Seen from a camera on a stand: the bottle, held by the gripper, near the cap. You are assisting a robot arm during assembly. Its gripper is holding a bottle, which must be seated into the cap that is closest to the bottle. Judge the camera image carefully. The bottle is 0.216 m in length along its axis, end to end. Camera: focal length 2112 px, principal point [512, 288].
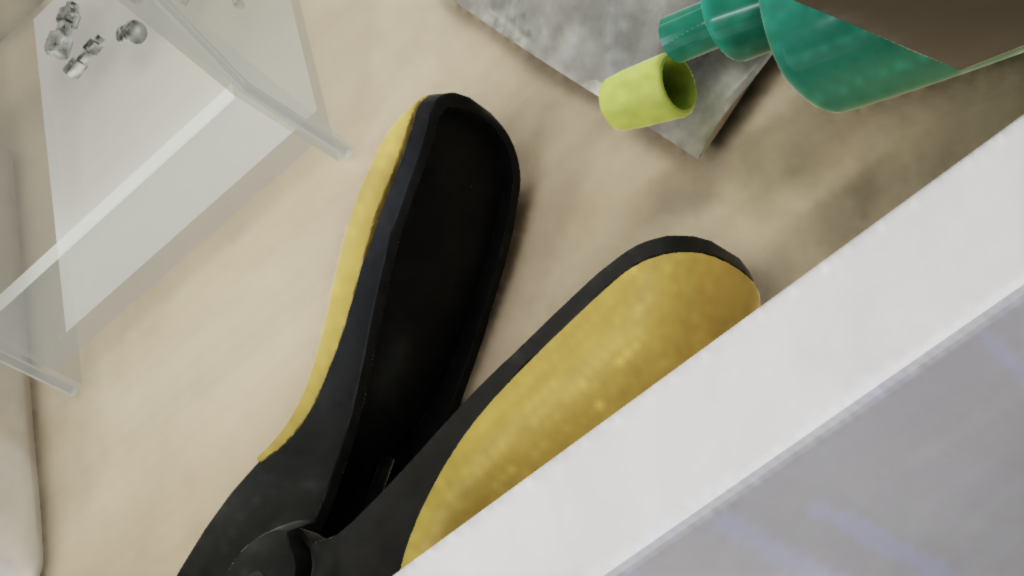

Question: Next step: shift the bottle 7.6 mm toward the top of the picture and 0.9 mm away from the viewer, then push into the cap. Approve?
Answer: Not yet. That move goes the wrong way. Swing the bottle's back end 3° toward the bottom of the picture, pivoting on its leading end. Shift the bottle 7.6 mm toward the bottom of the picture and 0.9 mm away from the viewer. Then guide it straight in.
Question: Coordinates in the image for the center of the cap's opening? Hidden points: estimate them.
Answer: [678, 83]
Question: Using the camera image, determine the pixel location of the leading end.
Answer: [673, 39]
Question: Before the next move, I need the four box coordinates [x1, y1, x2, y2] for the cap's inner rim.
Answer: [662, 56, 695, 110]
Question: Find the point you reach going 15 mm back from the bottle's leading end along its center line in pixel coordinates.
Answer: [743, 10]
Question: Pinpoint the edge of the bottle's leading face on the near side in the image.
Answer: [661, 43]
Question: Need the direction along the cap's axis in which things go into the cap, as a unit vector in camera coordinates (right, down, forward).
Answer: [-0.75, 0.20, 0.63]
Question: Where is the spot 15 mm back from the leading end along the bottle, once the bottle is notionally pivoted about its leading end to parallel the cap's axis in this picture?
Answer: [744, 15]
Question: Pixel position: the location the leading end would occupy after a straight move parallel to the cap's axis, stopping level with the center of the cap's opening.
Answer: [662, 43]
